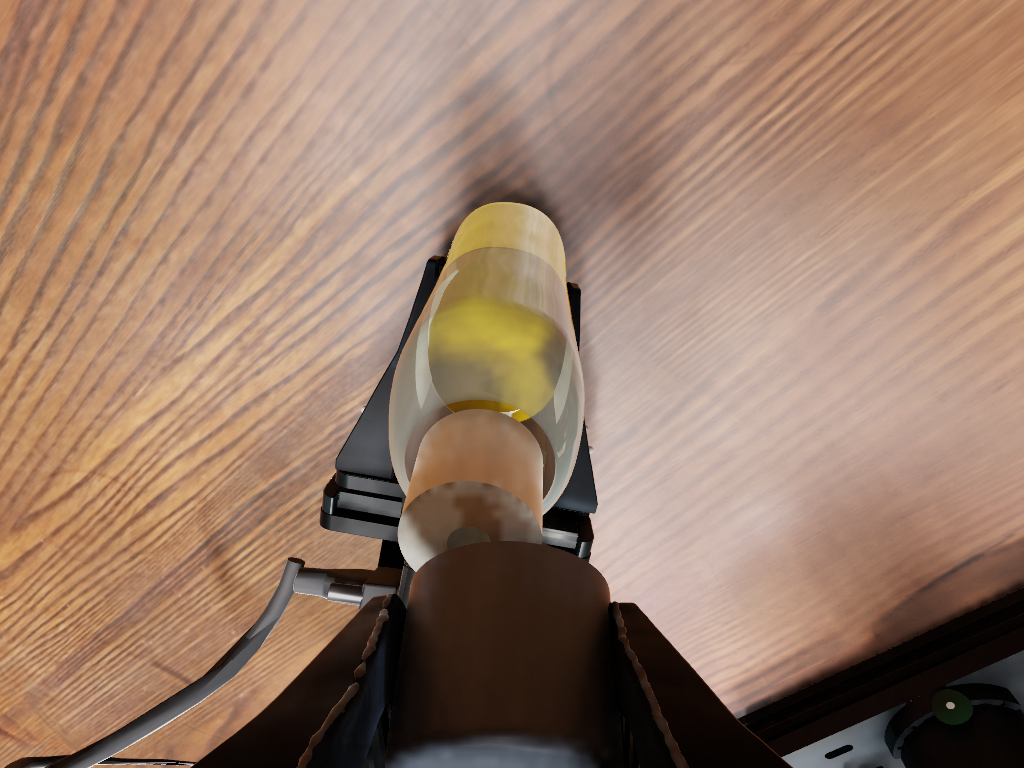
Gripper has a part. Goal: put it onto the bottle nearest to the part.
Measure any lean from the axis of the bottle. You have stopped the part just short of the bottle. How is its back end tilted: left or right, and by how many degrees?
Right, 1.6°
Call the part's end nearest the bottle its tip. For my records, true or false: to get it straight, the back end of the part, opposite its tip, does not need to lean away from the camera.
True
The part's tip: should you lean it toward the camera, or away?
away
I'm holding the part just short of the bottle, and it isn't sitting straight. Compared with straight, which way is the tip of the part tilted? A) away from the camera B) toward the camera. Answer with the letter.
B
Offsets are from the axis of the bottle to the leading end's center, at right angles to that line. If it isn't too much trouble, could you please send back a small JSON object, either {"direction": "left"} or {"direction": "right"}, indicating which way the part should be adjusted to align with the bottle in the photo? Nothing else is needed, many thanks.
{"direction": "left"}
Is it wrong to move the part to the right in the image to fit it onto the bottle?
Yes
